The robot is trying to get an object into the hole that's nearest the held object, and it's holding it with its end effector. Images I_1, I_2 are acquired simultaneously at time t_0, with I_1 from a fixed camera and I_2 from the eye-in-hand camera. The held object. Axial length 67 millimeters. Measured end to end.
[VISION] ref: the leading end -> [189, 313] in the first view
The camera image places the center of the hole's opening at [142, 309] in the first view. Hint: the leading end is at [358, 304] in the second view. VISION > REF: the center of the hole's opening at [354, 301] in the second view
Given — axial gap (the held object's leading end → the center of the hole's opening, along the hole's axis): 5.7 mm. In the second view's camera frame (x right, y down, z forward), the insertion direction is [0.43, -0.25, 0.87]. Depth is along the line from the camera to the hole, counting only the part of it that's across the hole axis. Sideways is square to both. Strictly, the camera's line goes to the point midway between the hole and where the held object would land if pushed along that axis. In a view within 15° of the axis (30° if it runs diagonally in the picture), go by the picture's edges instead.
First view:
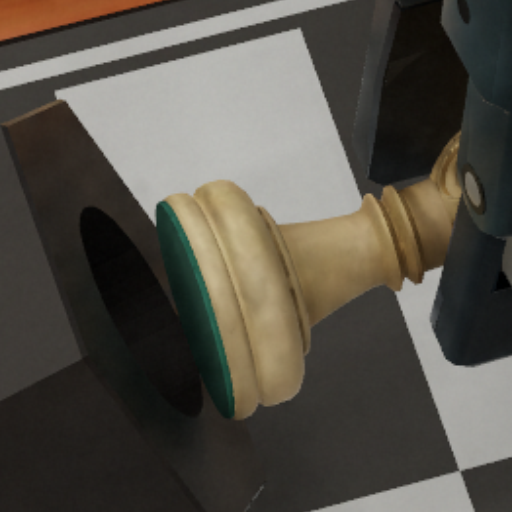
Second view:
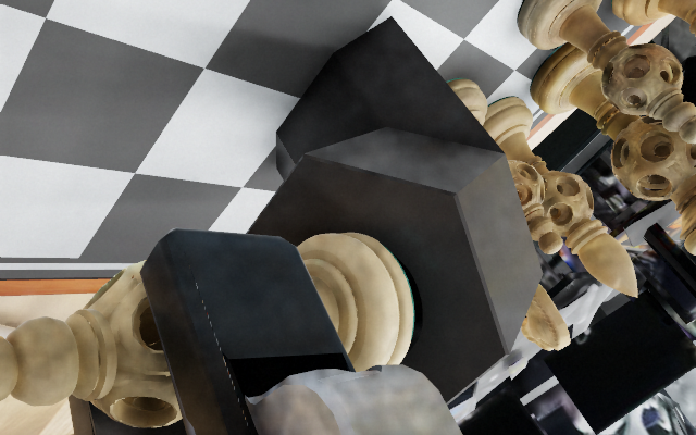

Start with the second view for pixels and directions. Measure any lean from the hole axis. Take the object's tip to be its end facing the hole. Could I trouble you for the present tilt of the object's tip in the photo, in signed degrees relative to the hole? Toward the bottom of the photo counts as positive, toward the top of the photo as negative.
+21°
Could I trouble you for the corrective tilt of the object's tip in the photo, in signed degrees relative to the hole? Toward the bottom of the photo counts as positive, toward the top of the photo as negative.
-21°
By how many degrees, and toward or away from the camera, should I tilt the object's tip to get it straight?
3 degrees, away from the camera.
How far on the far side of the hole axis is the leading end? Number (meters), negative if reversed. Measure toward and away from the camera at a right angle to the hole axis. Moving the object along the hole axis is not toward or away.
-0.004
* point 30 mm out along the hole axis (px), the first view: [361, 196]
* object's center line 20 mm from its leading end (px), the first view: [347, 259]
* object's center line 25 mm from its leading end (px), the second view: [255, 322]
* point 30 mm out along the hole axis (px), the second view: [275, 373]
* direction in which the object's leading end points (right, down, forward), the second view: [0.67, 0.00, 0.74]
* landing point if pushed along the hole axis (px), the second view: [370, 294]
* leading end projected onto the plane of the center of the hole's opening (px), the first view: [148, 334]
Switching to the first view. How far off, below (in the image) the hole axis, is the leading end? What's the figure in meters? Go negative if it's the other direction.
0.003
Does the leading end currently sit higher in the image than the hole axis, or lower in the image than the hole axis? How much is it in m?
0.003 m lower
